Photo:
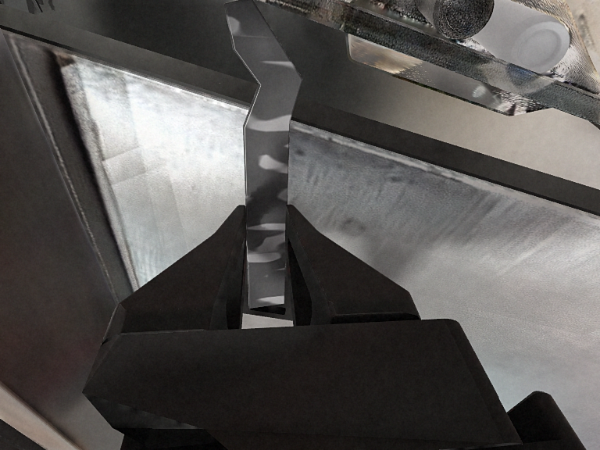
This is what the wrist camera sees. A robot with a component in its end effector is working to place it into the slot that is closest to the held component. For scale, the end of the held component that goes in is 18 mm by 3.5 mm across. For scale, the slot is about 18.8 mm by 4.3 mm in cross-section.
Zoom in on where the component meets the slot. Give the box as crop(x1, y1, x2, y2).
crop(180, 170, 330, 320)
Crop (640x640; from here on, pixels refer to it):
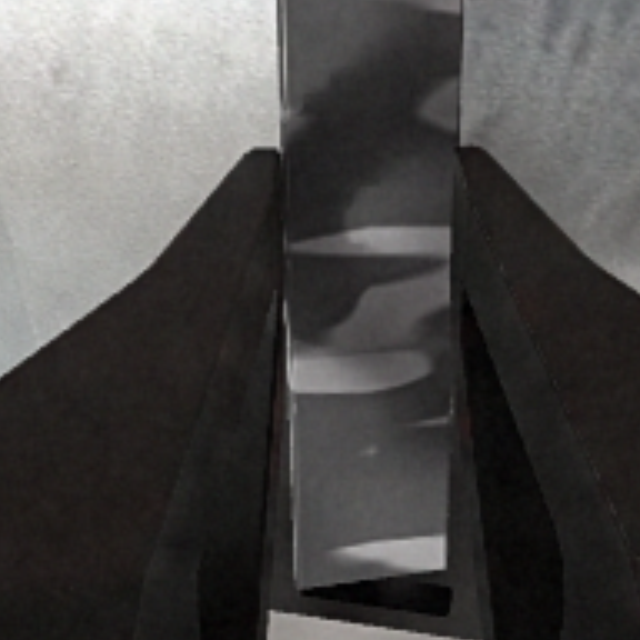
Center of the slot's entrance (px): [374, 590]
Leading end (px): [371, 571]
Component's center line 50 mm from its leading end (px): [370, 214]
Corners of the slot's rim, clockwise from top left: [300, 564], [454, 587], [448, 617], [292, 594]
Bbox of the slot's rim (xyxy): [292, 564, 454, 617]
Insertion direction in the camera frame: [-0.08, 0.74, 0.67]
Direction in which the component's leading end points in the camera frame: [-0.05, 0.85, 0.53]
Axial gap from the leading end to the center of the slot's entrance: 1.5 mm
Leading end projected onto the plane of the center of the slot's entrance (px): [371, 578]
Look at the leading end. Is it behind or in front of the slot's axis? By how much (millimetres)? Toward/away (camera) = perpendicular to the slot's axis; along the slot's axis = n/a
Behind, 1.7 mm
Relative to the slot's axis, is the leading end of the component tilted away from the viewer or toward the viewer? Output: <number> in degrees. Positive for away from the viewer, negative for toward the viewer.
-10
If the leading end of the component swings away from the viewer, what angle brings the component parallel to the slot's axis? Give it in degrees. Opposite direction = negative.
10
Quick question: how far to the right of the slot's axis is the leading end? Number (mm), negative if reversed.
-0.4
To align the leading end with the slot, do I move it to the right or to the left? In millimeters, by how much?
Right, 0.4 mm
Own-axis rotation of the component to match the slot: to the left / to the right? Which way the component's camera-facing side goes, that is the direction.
Left
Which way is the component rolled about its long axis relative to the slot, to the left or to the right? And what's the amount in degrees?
Right, 19°
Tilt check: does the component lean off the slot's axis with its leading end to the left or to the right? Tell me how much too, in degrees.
Right, 1°
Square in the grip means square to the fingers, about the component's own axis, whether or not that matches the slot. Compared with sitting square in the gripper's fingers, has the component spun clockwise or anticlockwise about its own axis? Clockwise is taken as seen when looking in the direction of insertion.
Anticlockwise
